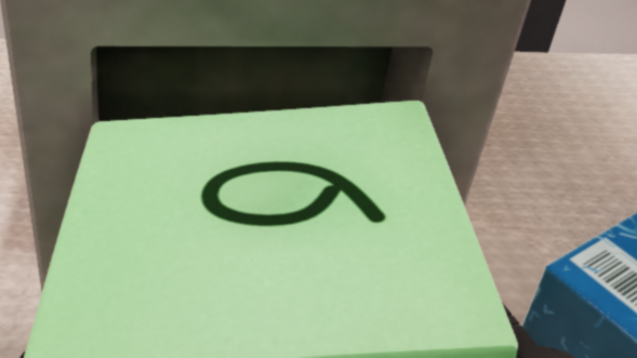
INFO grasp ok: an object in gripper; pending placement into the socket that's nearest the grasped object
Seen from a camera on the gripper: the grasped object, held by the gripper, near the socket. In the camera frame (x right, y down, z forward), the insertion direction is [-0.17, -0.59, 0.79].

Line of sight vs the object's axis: 40 degrees
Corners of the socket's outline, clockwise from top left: (85, 46), (435, 46), (378, 272), (102, 289)
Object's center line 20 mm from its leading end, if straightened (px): (279, 297)
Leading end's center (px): (266, 232)

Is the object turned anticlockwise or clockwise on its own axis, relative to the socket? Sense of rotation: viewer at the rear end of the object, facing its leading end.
Anticlockwise
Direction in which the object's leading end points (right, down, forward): [-0.06, -0.53, 0.85]
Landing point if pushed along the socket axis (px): (260, 200)

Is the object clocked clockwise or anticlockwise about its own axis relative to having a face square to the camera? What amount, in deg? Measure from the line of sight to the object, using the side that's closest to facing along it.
Anticlockwise, 1 degree
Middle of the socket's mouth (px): (256, 177)

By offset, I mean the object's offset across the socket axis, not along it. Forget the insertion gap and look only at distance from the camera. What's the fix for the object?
Move it toward the camera.

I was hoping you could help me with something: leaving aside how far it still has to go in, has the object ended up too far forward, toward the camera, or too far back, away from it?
back
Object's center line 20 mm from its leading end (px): (269, 292)

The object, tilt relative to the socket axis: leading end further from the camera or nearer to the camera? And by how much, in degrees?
Further, 6 degrees

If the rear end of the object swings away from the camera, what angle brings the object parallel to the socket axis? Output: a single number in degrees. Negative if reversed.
+6

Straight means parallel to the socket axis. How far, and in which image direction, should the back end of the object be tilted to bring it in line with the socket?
6° to the right
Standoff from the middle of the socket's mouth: 11 mm
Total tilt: 8 degrees
